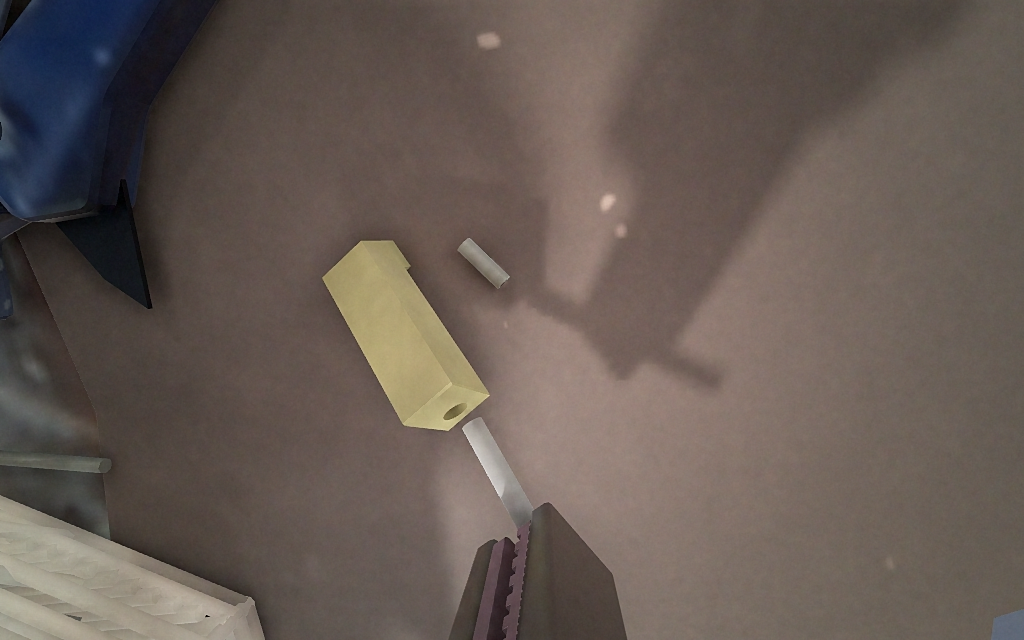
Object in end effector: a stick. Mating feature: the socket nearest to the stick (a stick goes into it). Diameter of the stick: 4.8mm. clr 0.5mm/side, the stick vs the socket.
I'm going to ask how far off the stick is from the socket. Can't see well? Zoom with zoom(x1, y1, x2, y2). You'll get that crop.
zoom(400, 390, 580, 570)
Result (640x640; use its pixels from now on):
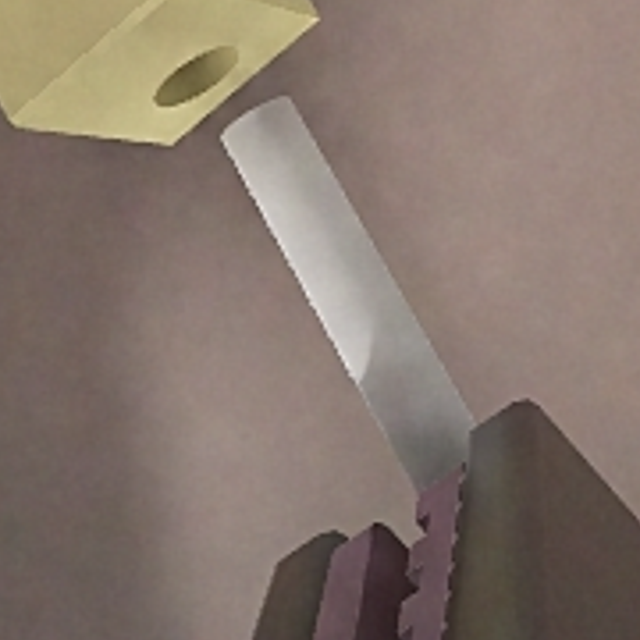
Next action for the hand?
Swing the stick's back end 3 degrees right and 6 degrees to the near side, pivoting on its leading end. Shift the stick 1.6 mm left and 4.6 mm to the near side. Then push it straight in.
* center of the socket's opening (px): (197, 76)
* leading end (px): (255, 118)
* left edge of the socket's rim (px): (155, 104)
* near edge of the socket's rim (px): (187, 61)
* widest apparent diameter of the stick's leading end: 79 px
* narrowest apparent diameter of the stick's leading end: 18 px
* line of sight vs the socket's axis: 69 degrees
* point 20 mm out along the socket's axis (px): (379, 371)
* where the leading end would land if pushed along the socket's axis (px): (234, 85)
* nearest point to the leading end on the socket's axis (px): (218, 111)
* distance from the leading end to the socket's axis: 4.9 mm
